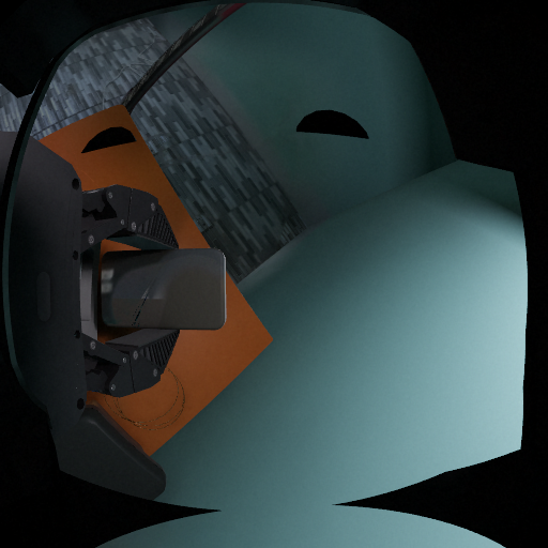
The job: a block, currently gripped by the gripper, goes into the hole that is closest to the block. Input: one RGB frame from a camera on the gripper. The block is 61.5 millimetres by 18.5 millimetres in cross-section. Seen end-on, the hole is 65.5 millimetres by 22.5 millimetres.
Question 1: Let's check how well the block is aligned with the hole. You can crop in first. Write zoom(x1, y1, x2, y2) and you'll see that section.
zoom(50, 210, 250, 410)
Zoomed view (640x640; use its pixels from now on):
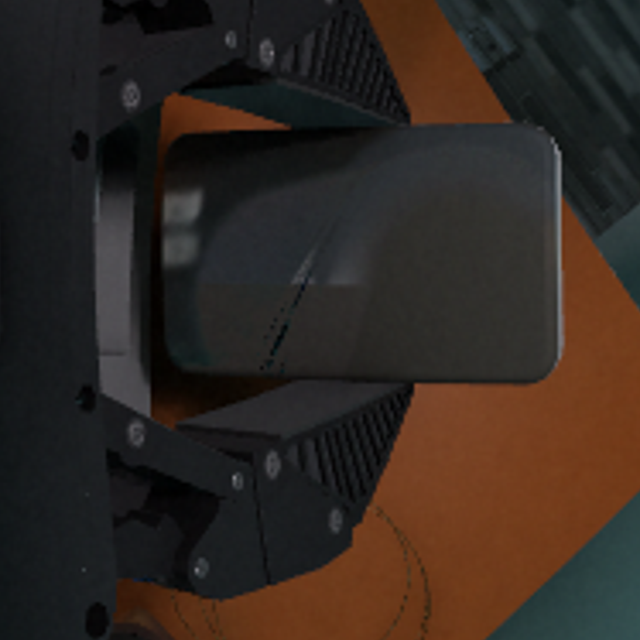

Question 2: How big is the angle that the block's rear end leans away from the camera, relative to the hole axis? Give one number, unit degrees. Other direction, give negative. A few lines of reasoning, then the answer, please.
If it were straight, the block would be seen about 67° from end-on
It's seen about 58° from end-on
Its rear end leans 67 - 58 = 9° closer to the camera, so its leading end points farther from the camera
=> -9

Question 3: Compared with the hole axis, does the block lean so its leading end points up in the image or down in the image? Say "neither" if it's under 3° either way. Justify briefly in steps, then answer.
Leading end at [175, 252]
50 mm back along its center line: [342, 253]
If it were straight, that would be at [350, 253]
The difference has a component of 0.5 px down in the image
At about 3.98 px/mm, that's 0.5 / 3.98 = 0.1 mm
Its rear end leans asin(0.1 / 50) = 0° that way
=> neither

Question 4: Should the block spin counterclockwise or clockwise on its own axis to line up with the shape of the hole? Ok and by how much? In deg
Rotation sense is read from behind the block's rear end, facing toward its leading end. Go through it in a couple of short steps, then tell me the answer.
Across its leading end, its midline runs from [177, 148] to [179, 356]
Matched to the hole, that would run from [184, 151] to [172, 357]
So it's rolled about 7° counterclockwise
=> Clockwise, 7°
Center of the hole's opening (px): [115, 234]
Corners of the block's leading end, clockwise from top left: [161, 145], [193, 152], [194, 352], [162, 360]
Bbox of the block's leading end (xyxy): [161, 145, 194, 360]
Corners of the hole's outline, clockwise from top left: [108, 106], [140, 128], [129, 355], [93, 354]
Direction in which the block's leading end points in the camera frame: [-0.99, 0.01, -0.10]
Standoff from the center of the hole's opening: 21.1 mm
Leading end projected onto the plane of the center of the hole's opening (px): [109, 252]
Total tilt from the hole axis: 9°
